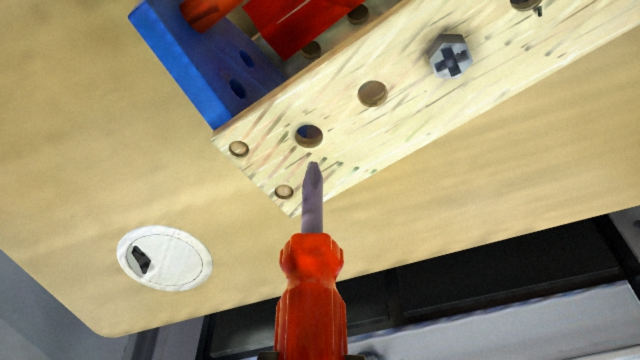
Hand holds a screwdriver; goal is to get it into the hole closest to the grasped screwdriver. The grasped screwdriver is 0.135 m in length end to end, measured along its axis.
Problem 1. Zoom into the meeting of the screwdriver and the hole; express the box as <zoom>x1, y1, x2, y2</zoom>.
<zoom>240, 100, 370, 230</zoom>
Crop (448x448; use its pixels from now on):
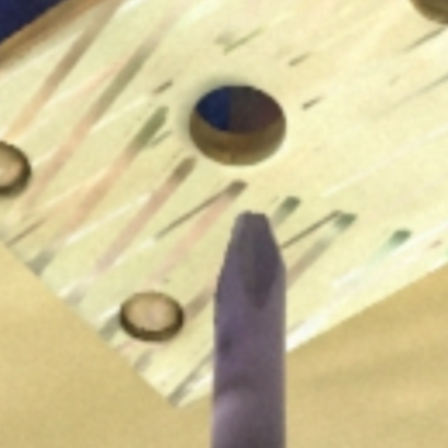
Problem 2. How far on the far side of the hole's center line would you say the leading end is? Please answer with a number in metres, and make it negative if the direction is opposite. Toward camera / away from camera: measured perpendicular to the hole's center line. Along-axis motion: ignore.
0.0000
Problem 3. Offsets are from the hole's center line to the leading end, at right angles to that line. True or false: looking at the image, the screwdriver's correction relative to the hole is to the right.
False
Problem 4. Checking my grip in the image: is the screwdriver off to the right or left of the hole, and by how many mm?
Right, 2.4 mm
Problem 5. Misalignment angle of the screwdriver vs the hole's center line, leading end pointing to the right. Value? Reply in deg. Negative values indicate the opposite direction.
0
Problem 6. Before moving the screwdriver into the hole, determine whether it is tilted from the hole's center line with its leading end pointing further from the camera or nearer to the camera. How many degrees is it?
3 degrees nearer
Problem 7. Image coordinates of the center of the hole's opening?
[238, 126]
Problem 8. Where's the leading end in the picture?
[251, 220]
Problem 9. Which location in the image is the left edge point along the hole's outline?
[189, 125]
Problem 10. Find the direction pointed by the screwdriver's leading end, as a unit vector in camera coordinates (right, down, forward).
[0.00, -0.67, 0.74]
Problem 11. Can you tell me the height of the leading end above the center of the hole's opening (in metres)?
0.0238
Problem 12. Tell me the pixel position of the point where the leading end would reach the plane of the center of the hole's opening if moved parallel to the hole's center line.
[254, 127]
